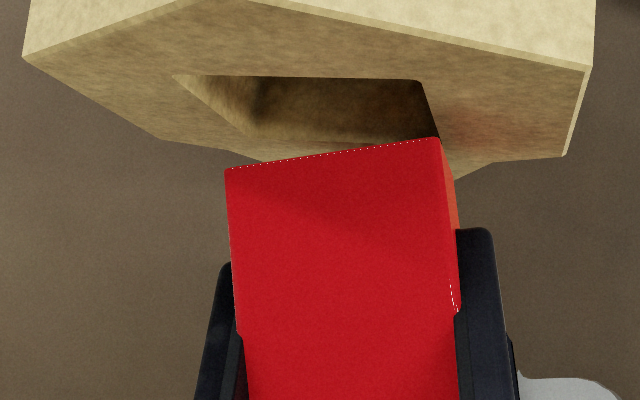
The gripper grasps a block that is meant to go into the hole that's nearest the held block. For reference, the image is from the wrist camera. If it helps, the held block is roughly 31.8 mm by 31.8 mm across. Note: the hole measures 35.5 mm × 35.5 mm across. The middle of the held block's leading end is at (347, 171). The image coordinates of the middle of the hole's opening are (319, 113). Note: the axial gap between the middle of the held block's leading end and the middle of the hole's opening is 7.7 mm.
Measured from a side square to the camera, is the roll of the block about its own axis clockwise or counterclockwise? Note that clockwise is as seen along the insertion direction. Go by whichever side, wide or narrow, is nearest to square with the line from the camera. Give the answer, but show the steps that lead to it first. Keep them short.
Across its leading end, its midline runs from (254, 185) to (446, 156)
Square to the camera, that would run from (250, 182) to (446, 160)
So it's rolled about 10° counterclockwise
Final answer: Counterclockwise

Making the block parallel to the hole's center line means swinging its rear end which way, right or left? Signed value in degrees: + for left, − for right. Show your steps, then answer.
Leading end at (347, 171)
30 mm back along its center line: (368, 360)
If it were straight, that would be at (329, 360)
The difference has a component of 39.0 px right
At about 6.45 px/mm, that's 39.0 / 6.45 = 6.0 mm
Its rear end leans asin(6.0 / 30) = 12° that way, so its leading end points left
Final answer: 12

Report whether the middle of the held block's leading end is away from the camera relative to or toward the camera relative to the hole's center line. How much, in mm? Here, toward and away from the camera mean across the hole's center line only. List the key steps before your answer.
Leading end at (347, 171), hole at (319, 113)
Gap along the axis ≈ 7.7 mm
Pushed straight in, it lands at (352, 125)
Its miss has a component of 7.8 px away from the camera
Scale that way ≈ 1.63 px/mm
Offset = 7.8 / 1.63 = 4.8 mm
Final answer: Away, 4.8 mm

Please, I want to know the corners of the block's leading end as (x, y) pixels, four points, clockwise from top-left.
(220, 168), (438, 134), (452, 174), (280, 198)

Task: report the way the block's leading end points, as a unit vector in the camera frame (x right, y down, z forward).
[-0.10, -0.98, 0.16]

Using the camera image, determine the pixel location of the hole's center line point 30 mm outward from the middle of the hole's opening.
(299, 305)

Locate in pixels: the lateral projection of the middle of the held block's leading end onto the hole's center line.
(314, 162)

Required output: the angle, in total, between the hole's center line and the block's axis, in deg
12°
